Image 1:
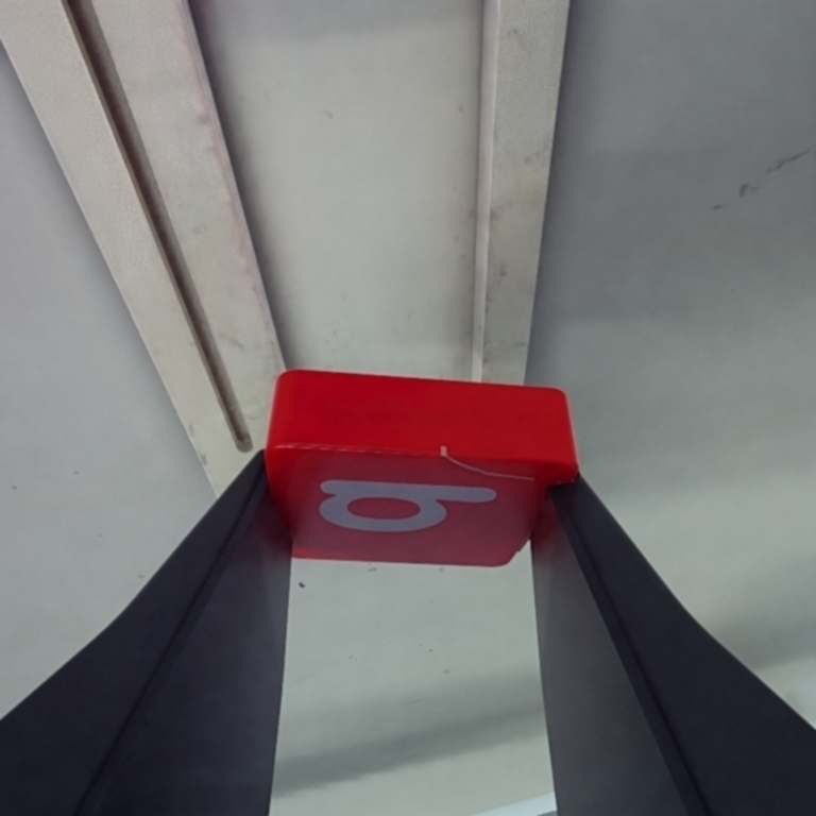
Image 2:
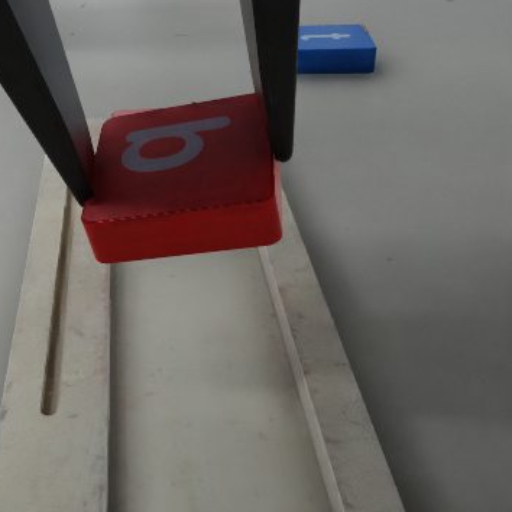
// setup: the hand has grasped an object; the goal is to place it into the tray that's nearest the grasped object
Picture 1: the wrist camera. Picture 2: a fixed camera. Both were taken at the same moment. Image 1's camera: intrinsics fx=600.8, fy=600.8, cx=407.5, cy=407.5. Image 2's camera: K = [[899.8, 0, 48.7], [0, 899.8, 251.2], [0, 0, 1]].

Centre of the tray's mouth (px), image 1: [381, 315]
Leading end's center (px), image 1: [409, 450]
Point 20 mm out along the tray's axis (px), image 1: [408, 402]
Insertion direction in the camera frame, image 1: [-0.22, -0.69, 0.69]
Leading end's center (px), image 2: [190, 196]
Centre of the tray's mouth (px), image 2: [198, 330]
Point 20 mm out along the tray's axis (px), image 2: [200, 238]
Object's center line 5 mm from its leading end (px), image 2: [184, 173]
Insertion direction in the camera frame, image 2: [0.06, 0.87, 0.48]
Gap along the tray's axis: 28.4 mm
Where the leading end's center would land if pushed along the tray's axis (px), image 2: [188, 330]
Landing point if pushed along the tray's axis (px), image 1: [370, 317]

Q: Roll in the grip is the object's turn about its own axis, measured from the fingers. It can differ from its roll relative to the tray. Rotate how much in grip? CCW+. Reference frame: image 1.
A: +9°

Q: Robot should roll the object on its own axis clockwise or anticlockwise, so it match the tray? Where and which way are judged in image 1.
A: anticlockwise

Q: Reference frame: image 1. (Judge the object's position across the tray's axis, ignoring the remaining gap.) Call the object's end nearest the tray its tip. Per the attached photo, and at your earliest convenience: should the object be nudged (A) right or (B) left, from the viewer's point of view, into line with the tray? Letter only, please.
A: A

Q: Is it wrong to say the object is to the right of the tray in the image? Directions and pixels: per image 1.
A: Yes

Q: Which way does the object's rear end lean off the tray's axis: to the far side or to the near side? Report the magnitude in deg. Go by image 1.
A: 9° to the far side

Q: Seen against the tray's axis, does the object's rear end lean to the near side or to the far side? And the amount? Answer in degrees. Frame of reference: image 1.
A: 9° to the far side

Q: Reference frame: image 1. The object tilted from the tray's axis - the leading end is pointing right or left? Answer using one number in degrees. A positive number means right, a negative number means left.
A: 15

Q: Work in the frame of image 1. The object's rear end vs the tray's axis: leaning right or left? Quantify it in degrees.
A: 15° left

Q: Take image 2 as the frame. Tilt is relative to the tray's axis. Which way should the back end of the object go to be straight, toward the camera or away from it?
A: Away from the camera, by 12°.

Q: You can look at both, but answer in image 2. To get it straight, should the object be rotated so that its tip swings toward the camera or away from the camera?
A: Toward the camera
